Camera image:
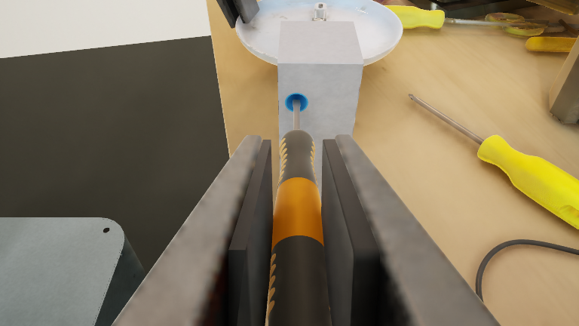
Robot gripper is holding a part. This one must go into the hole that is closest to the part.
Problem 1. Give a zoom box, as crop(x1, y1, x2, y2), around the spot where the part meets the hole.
crop(250, 60, 350, 160)
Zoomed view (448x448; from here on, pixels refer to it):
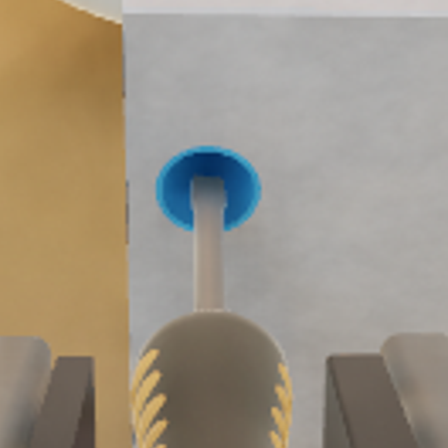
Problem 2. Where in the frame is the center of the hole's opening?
[208, 191]
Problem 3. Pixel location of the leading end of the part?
[208, 179]
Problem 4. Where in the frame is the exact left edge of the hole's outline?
[161, 190]
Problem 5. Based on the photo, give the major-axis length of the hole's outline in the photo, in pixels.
93
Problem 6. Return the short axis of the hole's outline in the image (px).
77
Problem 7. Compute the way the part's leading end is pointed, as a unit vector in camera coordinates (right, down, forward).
[0.01, -0.53, 0.85]
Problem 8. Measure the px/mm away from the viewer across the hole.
8.0
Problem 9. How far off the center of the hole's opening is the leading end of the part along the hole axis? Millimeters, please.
0.8 mm
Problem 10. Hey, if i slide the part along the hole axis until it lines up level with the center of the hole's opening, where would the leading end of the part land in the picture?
[208, 175]
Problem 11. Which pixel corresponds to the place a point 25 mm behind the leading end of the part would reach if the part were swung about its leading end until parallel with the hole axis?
[206, 333]
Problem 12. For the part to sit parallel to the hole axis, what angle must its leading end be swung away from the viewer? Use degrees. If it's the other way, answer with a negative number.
-11
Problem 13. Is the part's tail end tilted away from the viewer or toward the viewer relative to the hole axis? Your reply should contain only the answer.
Toward
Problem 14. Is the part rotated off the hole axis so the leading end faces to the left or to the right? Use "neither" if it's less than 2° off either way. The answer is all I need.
neither
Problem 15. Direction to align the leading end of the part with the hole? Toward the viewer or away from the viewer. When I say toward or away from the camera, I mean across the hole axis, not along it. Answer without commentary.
Away
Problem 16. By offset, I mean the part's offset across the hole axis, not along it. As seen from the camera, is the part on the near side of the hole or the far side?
near
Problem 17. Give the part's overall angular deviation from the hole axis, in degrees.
12
